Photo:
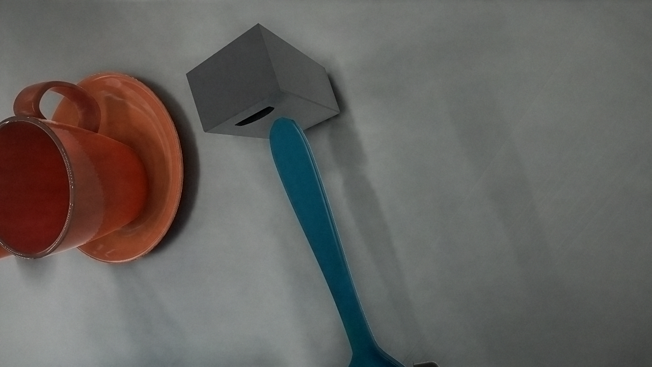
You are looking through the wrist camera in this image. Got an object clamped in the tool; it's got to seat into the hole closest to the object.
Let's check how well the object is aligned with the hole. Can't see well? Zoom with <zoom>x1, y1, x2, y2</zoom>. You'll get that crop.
<zoom>150, 60, 380, 290</zoom>
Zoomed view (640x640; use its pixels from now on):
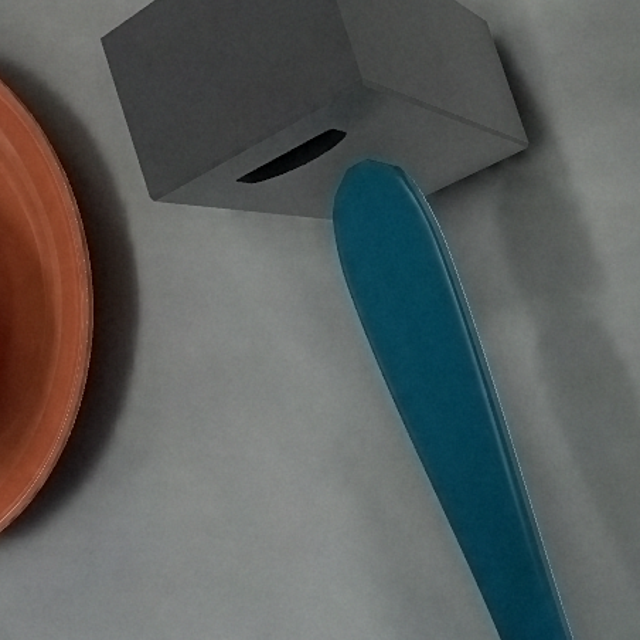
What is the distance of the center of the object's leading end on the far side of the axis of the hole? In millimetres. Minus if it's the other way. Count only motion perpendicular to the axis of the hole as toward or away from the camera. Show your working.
Leading end at (360, 165), hole at (296, 158)
Gap along the axis ≈ 4.2 mm
Pushed straight in, it lands at (349, 130)
Its miss has a component of 12.3 px to the near side
Scale that way ≈ 3.13 px/mm
Offset = 12.3 / 3.13 = 3.9 mm
Answer: -3.9
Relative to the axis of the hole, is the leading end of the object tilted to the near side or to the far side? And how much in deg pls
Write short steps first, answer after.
Leading end at (360, 165)
50 mm back along its center line: (531, 591)
If it were straight, that would be at (506, 603)
The difference has a component of 1.8 px to the far side
At about 2.25 px/mm, that's 1.8 / 2.25 = 0.8 mm
Its back end leans asin(0.8 / 50) = 1° that way, so its leading end points to the near side
Answer: 1° to the near side
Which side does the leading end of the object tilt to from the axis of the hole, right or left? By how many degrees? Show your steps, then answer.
Leading end at (360, 165)
50 mm back along its center line: (531, 591)
If it were straight, that would be at (506, 603)
The difference has a component of 28.1 px right
At about 9.34 px/mm, that's 28.1 / 9.34 = 3.0 mm
Its back end leans asin(3.0 / 50) = 3° that way, so its leading end points left
Answer: 3° left
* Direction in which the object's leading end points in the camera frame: [-0.37, -0.93, 0.04]
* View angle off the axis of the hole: 71°
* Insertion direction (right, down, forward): [-0.32, -0.95, 0.06]
